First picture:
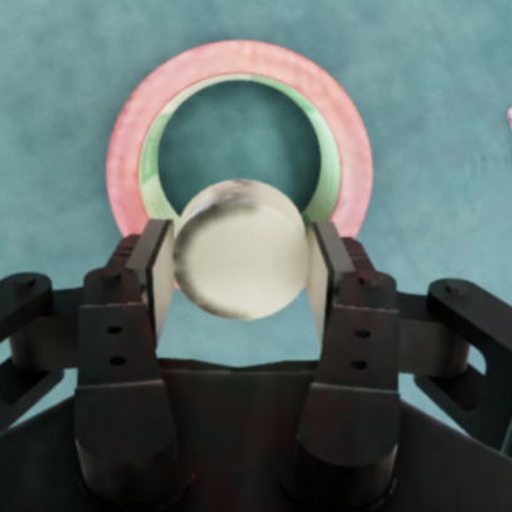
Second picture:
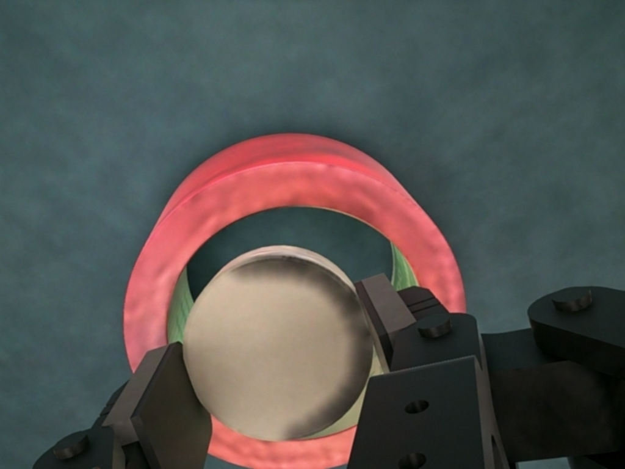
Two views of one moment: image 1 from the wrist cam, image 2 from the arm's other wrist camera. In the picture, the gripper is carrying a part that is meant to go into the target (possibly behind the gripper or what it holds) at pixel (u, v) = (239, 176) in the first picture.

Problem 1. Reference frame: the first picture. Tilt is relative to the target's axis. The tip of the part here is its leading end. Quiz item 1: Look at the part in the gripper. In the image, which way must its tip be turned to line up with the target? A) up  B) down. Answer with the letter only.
B
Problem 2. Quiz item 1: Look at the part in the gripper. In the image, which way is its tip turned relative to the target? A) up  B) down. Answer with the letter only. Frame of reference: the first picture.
A
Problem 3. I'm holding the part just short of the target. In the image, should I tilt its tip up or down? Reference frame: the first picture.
Down
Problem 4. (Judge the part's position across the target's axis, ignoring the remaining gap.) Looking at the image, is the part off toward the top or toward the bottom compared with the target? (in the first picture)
It's off toward the bottom of the image.
